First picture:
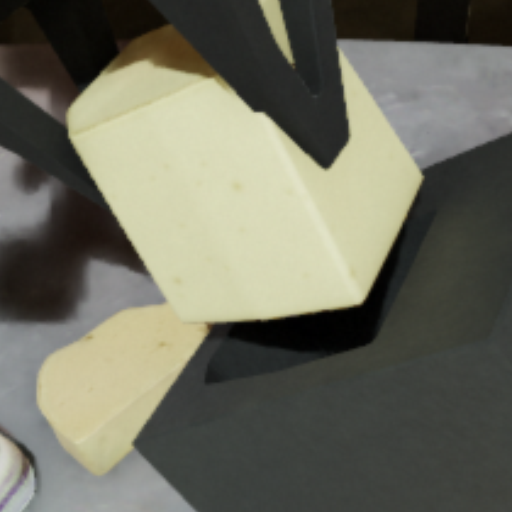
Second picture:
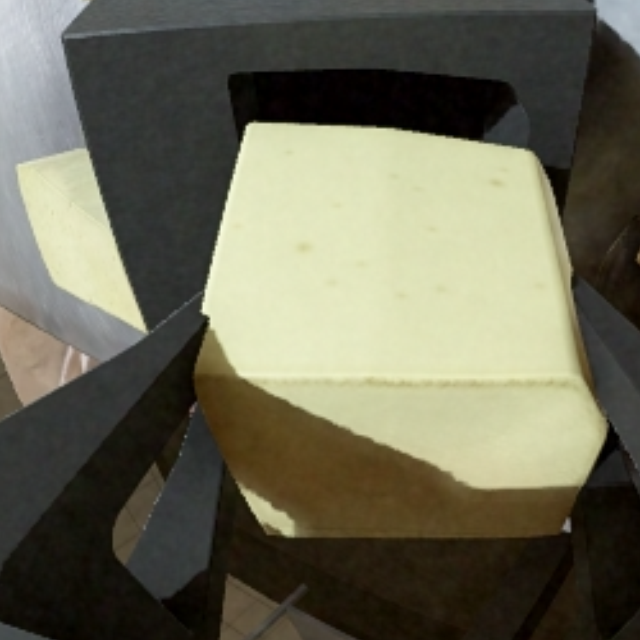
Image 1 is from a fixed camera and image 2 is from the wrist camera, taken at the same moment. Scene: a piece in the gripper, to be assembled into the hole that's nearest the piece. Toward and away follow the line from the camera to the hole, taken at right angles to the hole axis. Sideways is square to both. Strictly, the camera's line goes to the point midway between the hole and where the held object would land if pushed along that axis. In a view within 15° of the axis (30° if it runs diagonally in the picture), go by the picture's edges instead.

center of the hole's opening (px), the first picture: (311, 305)
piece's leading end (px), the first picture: (294, 259)
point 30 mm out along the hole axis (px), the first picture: (235, 209)
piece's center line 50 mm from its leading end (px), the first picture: (189, 86)
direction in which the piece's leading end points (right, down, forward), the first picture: [0.42, 0.72, 0.55]
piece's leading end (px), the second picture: (403, 224)
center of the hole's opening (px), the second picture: (386, 170)
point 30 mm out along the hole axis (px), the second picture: (405, 263)
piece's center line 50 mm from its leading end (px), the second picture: (396, 421)
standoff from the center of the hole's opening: 9 mm
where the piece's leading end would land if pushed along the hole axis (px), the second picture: (398, 198)
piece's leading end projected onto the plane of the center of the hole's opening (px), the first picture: (316, 287)
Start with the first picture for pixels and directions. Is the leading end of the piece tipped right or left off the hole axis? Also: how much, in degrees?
left, 6°
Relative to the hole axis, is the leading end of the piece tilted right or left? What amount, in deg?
left, 6°
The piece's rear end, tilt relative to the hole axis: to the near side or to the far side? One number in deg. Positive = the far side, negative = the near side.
-7
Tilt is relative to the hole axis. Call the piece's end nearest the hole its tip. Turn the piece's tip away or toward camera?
toward
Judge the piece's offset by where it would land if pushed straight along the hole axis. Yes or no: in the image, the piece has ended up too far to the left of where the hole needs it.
No
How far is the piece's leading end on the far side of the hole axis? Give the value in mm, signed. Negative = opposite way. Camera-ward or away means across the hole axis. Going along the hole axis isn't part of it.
7
